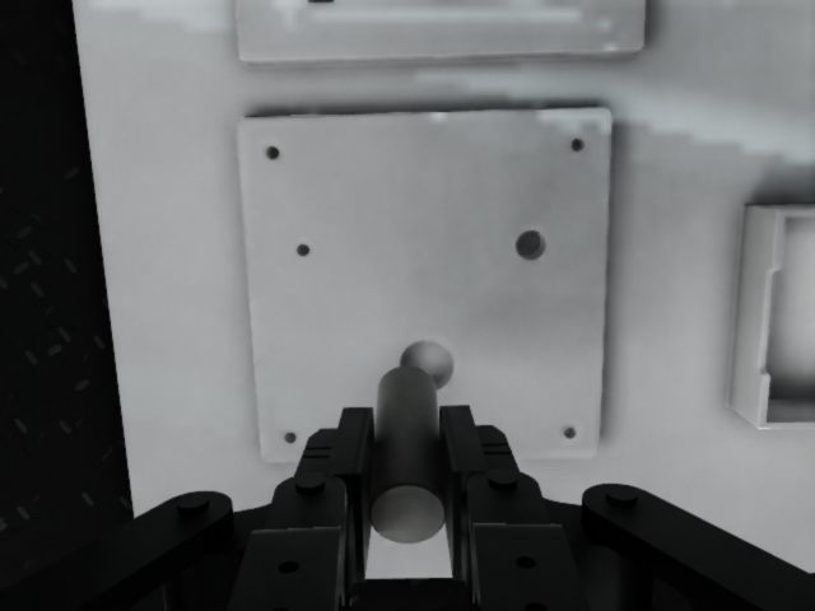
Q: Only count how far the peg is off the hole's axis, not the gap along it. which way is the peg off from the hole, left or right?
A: left
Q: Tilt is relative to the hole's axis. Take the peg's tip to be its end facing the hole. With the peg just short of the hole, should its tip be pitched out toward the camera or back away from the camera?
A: Back away from the camera
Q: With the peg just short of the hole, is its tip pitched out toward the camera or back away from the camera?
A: Out toward the camera
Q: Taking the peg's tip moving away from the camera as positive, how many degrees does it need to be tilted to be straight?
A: 12°
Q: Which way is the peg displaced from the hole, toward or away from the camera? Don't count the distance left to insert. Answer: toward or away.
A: toward
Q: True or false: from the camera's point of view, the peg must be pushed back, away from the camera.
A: True
